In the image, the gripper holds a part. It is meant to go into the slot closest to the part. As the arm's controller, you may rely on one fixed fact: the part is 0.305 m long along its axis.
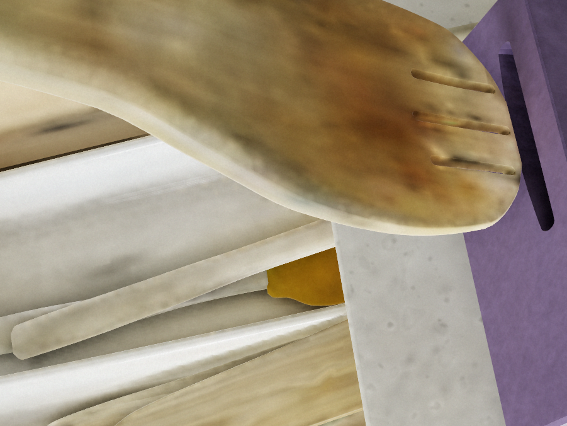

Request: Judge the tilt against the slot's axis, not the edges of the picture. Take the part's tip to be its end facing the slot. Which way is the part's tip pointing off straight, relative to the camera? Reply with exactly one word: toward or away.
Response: away
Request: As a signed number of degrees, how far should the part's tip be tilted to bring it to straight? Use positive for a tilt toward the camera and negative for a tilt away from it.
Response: +17°
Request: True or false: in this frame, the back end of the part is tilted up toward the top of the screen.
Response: True
